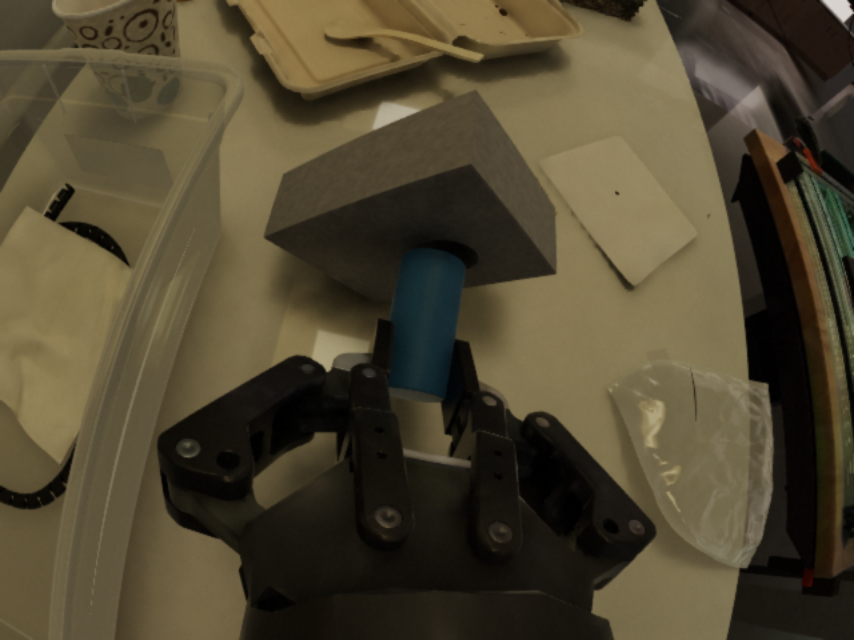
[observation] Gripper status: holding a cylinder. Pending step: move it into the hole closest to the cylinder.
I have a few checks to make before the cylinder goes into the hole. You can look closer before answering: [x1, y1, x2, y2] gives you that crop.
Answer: [340, 130, 620, 410]
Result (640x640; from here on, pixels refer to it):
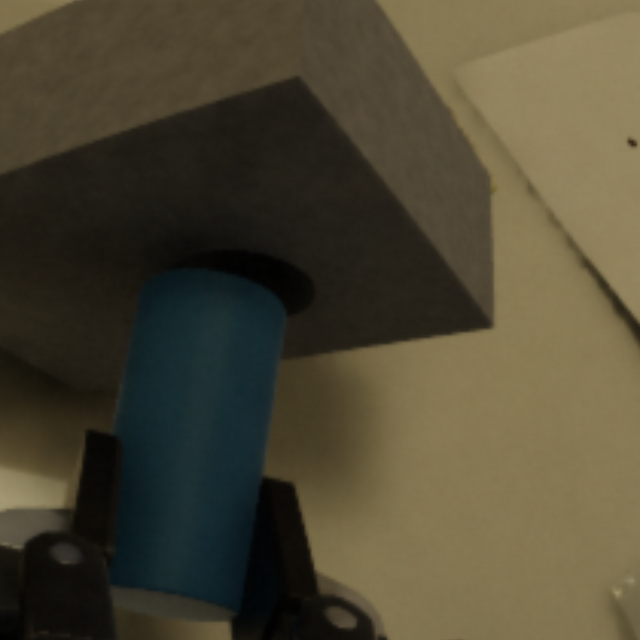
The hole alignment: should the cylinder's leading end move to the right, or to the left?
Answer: right
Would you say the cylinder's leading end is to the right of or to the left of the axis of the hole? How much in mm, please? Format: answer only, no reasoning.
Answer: 5 mm left
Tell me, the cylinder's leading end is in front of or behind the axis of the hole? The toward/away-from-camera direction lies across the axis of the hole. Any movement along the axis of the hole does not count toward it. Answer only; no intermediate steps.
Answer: in front
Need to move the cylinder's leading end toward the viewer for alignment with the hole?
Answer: no
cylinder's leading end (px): (213, 304)
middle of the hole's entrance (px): (240, 288)
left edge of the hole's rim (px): (166, 280)
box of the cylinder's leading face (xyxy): [139, 267, 286, 337]
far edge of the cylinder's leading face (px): (210, 335)
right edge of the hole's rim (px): (315, 296)
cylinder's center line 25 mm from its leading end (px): (192, 424)
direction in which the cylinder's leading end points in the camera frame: [0.16, -0.93, 0.32]
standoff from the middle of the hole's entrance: 6 mm
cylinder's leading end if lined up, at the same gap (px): (237, 316)
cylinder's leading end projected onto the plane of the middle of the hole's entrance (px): (216, 275)
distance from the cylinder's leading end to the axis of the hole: 7 mm
